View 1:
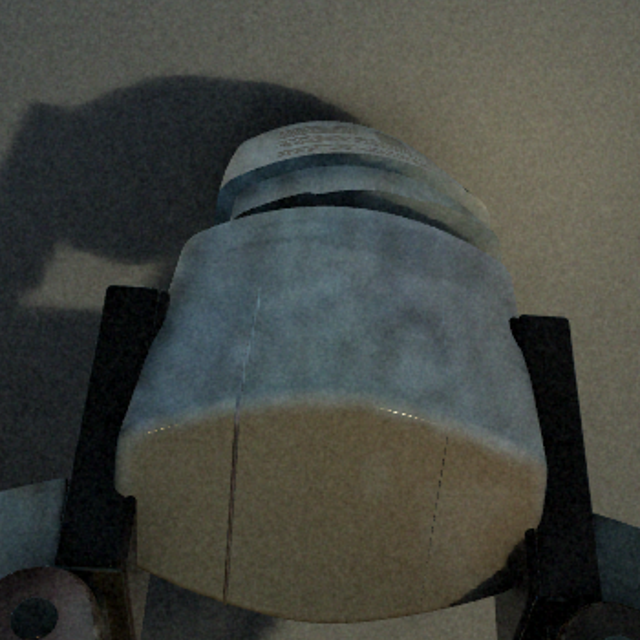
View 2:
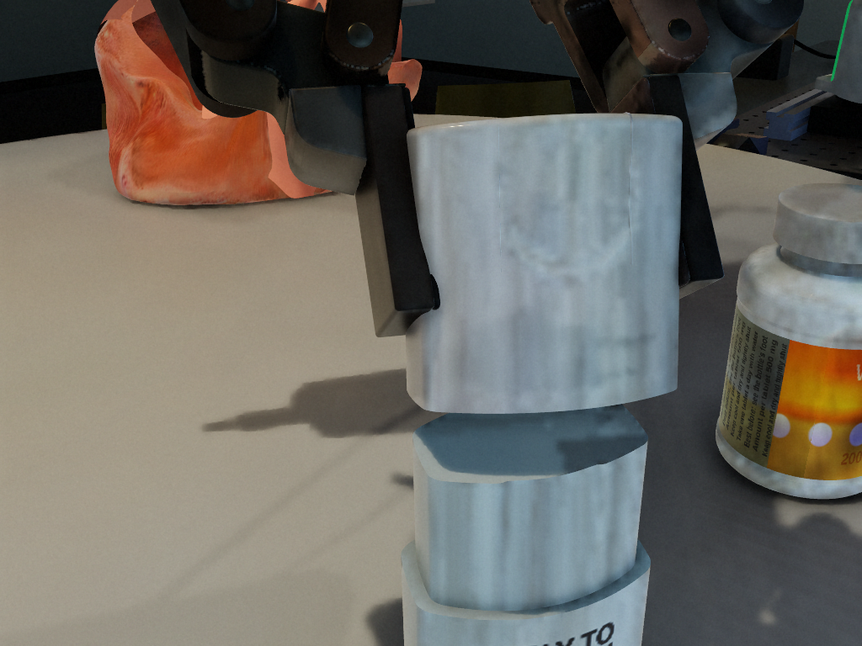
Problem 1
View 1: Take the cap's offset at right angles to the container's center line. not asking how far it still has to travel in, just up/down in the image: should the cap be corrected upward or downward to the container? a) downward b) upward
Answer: b
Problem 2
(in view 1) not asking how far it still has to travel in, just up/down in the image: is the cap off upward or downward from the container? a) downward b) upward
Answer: a
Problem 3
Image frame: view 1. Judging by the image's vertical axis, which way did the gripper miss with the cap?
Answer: Down
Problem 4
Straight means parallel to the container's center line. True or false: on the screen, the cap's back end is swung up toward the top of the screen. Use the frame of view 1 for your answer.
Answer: False
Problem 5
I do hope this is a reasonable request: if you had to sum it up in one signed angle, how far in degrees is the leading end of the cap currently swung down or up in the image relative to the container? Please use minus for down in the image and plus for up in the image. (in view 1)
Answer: +16°
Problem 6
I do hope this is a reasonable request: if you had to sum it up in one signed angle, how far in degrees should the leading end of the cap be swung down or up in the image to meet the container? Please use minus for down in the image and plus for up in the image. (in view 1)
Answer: -16°
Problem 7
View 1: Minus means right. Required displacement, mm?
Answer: -3 mm
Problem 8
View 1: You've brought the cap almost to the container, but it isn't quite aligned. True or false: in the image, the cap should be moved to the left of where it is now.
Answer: False
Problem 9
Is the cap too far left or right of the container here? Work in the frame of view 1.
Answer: left
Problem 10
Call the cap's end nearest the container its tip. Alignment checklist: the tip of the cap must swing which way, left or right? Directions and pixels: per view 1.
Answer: left
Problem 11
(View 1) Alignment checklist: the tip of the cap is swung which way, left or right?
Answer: right
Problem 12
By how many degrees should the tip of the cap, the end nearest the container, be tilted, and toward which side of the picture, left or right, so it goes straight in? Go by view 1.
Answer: 4° to the left
